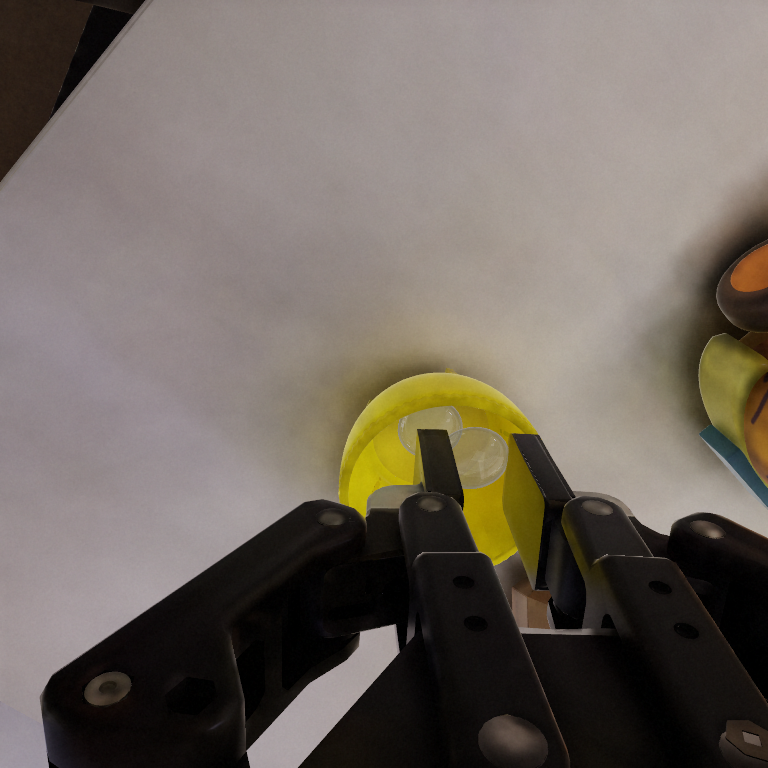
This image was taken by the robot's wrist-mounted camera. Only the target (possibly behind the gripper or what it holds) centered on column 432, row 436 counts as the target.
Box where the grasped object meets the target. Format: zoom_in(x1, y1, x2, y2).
zoom_in(320, 320, 560, 560)
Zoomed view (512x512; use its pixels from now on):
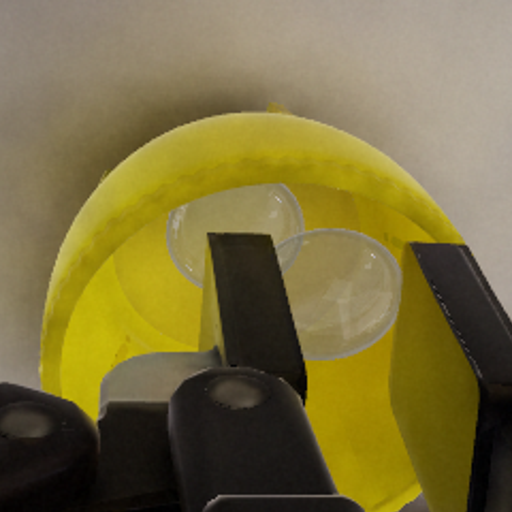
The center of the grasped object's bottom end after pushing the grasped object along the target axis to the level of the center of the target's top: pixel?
[287, 183]
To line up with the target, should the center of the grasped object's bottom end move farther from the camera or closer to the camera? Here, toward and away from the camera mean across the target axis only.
Farther
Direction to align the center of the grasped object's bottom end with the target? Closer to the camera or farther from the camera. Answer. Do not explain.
Farther
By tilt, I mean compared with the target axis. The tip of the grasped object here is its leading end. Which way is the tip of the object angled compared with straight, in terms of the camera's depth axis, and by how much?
Toward the camera, 14°
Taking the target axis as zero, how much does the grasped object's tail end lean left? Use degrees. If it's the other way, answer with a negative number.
+7
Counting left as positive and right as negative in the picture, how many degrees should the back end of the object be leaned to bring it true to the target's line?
-7°
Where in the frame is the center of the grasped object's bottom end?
[321, 279]
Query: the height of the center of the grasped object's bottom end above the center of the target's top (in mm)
26.4 mm
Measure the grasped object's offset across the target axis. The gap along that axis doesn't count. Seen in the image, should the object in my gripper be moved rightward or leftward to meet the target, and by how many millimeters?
Leftward, 8.9 mm
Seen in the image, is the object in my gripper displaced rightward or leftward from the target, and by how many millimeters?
Rightward, 8.9 mm
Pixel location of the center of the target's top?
[239, 248]
